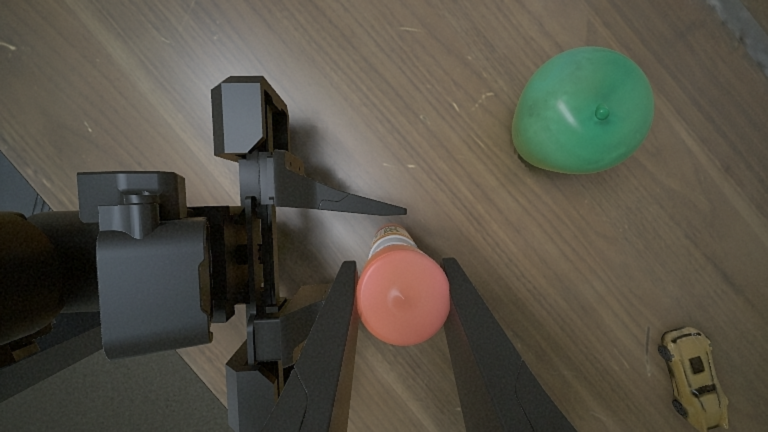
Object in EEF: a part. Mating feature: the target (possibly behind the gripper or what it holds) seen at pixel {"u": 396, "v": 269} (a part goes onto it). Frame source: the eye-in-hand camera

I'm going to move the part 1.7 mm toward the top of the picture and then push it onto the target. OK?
No. That move goes the wrong way. Tilt the part's back end 4.8 deg toward the bottom of the picture, pivoting on its leading end. Move the part 1.7 mm toward the bottom of the picture. Then guide it straight on.
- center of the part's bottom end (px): (399,282)
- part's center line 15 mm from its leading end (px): (401,291)
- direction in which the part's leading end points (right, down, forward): [0.00, 0.03, 1.00]

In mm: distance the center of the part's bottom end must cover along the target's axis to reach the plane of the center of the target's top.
Can't tell exactly from nearly end-on: about 18 to 34 mm. A look from the side would settle it.
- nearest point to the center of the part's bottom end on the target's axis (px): (399,287)
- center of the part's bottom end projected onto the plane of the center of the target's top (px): (396,265)
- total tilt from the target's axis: 4.8 deg
